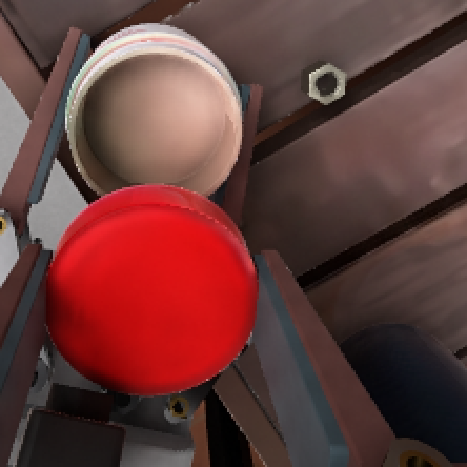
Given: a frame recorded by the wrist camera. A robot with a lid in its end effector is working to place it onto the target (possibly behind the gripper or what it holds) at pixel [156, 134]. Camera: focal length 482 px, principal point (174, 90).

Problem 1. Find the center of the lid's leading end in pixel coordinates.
(152, 276)
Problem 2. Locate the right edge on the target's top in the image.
(243, 128)
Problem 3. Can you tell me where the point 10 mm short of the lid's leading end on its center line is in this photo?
(152, 298)
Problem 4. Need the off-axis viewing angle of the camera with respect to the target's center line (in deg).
17
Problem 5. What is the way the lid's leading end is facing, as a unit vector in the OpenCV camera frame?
[-0.06, -0.21, 0.98]
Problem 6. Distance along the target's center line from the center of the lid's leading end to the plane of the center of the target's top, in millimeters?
12 mm
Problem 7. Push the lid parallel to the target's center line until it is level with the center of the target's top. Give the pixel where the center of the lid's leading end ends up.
(151, 253)
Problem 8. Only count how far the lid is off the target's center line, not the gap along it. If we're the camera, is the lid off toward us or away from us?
away from us
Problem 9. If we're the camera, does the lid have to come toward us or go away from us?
toward us
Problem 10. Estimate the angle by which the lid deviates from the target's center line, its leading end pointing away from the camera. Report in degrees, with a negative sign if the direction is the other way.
-1
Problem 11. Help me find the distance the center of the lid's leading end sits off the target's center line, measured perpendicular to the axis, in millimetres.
38
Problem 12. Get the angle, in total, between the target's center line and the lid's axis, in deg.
1
